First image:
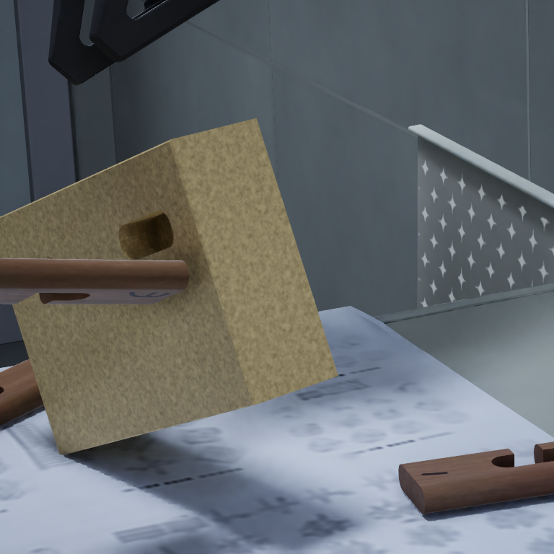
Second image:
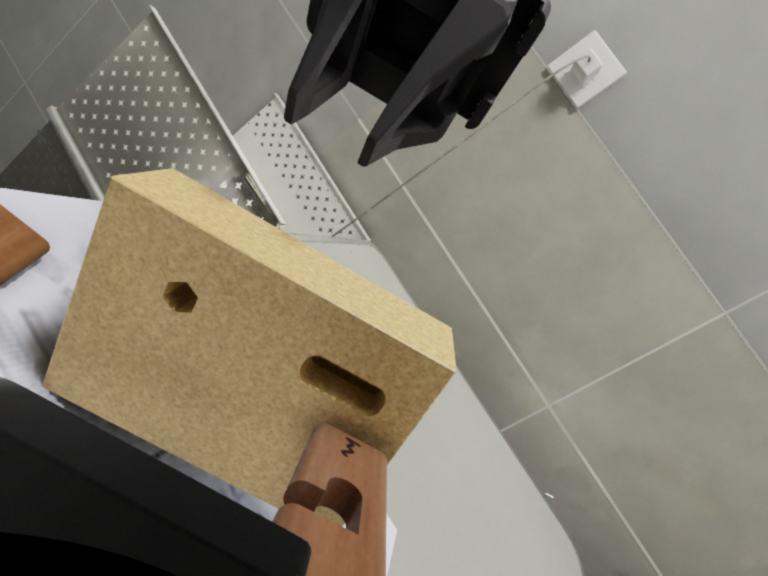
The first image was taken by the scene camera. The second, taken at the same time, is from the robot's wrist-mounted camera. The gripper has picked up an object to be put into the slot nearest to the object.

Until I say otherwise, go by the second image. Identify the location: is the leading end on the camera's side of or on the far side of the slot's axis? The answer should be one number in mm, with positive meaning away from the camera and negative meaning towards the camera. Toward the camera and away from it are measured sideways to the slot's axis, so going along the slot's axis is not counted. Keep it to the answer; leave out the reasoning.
19.8
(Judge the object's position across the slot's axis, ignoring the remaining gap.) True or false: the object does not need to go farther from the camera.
True
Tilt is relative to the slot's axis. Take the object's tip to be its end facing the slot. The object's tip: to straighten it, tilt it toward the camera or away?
Toward, by 15°.
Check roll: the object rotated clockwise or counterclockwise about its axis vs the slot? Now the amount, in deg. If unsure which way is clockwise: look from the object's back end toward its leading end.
Counterclockwise, 2 degrees
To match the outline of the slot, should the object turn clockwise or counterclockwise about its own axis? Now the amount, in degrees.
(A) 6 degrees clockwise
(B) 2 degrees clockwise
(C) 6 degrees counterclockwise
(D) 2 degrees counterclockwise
B
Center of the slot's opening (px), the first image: [145, 236]
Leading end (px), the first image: [166, 282]
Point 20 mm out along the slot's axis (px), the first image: [96, 249]
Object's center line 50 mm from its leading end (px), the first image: [28, 281]
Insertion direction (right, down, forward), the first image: [0.76, -0.23, 0.60]
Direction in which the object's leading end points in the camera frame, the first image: [0.84, 0.01, 0.54]
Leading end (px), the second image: [348, 449]
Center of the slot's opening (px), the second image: [342, 386]
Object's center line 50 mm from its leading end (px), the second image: [329, 542]
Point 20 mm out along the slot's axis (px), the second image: [330, 421]
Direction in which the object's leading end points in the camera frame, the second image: [0.01, -0.08, 1.00]
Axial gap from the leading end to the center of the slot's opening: 6.3 mm
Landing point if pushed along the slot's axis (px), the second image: [351, 438]
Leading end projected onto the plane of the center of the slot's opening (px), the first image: [182, 278]
